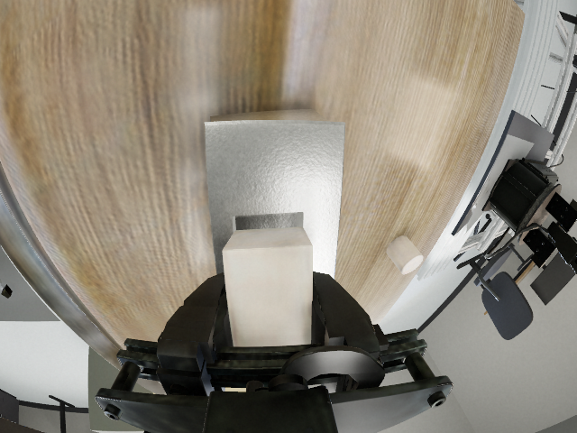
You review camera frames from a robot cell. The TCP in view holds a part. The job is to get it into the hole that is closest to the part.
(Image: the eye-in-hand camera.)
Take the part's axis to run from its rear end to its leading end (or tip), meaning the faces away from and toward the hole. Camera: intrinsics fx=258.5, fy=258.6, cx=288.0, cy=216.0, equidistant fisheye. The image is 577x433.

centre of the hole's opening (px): [269, 276]
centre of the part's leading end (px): [271, 293]
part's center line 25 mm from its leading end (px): [271, 321]
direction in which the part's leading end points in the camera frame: [-0.05, -0.15, 0.99]
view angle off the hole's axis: 33°
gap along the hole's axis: 7.2 mm
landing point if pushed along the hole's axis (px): [270, 284]
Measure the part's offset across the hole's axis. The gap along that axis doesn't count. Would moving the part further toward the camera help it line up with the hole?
Yes
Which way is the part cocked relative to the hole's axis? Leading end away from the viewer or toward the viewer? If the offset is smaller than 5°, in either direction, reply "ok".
away
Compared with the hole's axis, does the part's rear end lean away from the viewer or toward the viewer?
toward
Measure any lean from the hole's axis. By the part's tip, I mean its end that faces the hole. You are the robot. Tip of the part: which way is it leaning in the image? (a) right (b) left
a
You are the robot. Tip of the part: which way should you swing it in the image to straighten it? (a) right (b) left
b
